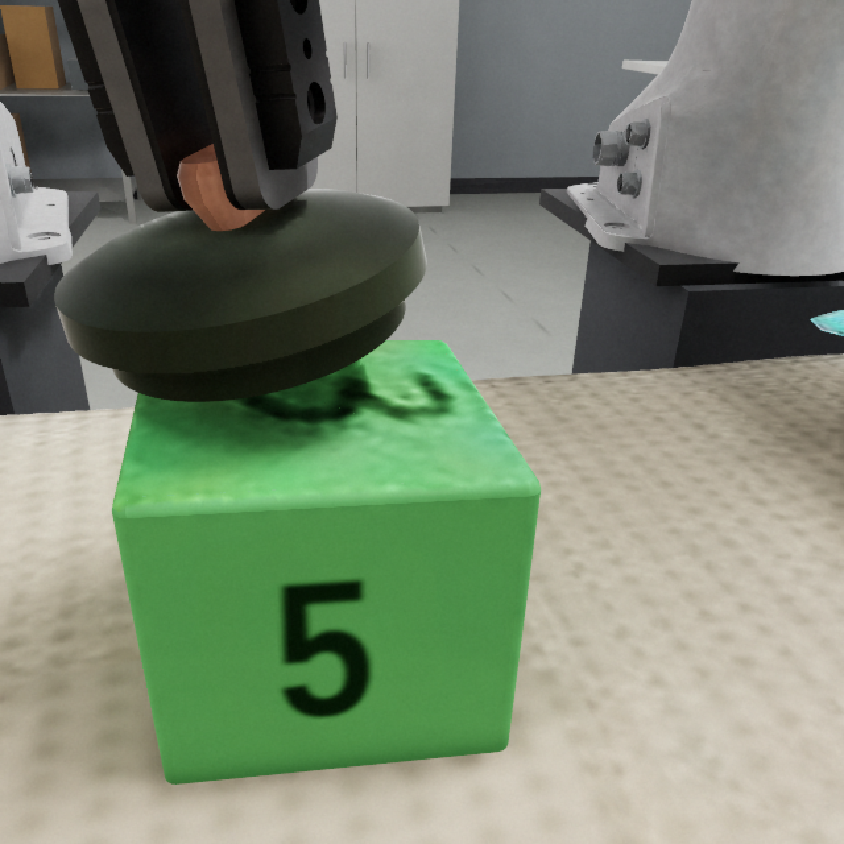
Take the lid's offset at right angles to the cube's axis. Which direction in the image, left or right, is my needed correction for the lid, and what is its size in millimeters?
Right, 9 mm
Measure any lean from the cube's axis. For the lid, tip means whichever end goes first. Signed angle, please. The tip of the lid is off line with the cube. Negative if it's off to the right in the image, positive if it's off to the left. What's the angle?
-10°
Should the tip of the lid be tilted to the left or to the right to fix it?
The tip should be tilted to the left.
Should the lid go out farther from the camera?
No
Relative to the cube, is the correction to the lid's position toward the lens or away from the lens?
Toward the lens
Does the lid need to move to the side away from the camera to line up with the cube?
No
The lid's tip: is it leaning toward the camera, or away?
away
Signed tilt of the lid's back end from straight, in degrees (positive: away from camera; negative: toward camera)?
-3°
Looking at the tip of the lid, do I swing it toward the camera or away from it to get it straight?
Toward
